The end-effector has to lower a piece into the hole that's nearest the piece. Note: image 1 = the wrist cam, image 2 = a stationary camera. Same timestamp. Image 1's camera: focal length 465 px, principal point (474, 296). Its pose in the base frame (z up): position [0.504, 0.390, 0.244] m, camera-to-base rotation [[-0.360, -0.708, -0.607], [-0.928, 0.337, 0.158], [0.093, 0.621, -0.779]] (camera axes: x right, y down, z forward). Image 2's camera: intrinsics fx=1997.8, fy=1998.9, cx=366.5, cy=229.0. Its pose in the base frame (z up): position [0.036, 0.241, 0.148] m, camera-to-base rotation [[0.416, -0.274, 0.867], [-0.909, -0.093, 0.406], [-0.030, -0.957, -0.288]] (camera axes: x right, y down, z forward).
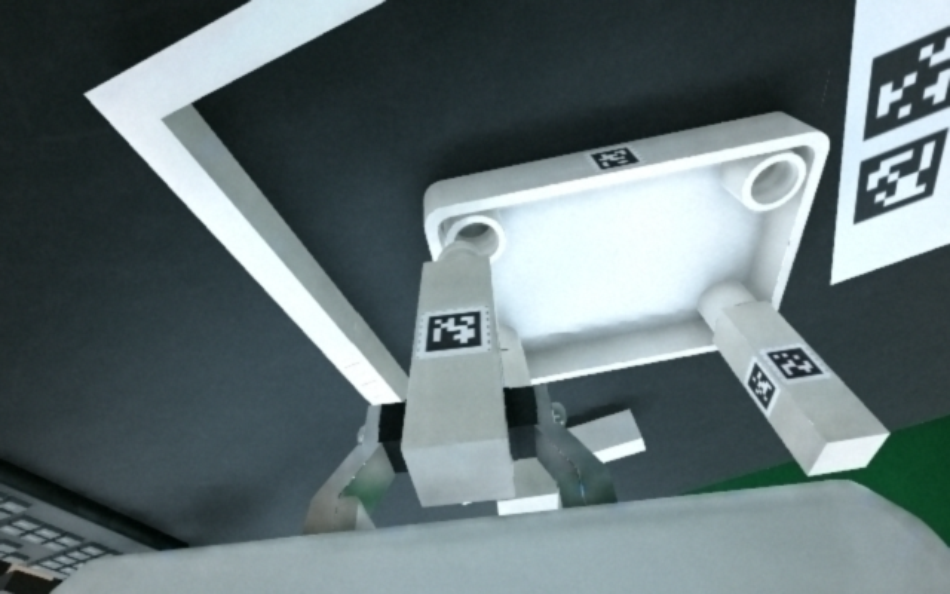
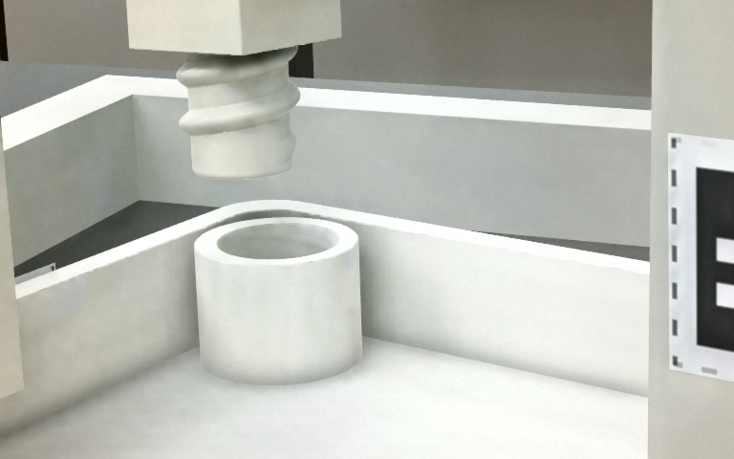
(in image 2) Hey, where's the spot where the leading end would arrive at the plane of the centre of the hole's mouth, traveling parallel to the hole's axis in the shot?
(246, 232)

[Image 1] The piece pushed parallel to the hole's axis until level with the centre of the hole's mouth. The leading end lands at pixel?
(459, 244)

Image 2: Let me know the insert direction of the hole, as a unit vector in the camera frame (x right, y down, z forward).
[0.03, 0.96, 0.29]

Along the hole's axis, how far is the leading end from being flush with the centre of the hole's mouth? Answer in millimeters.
12.6 mm

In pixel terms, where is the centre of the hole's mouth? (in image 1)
(476, 242)

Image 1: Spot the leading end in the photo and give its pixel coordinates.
(460, 257)

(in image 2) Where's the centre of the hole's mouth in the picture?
(277, 240)

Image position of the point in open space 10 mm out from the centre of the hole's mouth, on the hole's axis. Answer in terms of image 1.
(478, 253)

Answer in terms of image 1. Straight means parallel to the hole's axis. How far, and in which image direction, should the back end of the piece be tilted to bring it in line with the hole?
3° to the right

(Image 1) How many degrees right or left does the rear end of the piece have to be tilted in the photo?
3° right.

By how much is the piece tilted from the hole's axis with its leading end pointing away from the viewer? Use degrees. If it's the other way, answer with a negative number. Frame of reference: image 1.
3

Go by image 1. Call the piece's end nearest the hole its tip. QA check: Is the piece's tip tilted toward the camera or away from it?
The tip is tilted 3° away from the camera.

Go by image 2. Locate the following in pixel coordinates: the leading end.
(243, 171)

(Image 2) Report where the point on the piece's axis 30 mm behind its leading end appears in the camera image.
(235, 22)

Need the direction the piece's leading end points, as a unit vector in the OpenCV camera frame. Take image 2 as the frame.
[0.04, 0.98, 0.21]

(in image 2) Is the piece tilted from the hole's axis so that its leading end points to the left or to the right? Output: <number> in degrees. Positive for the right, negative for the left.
0
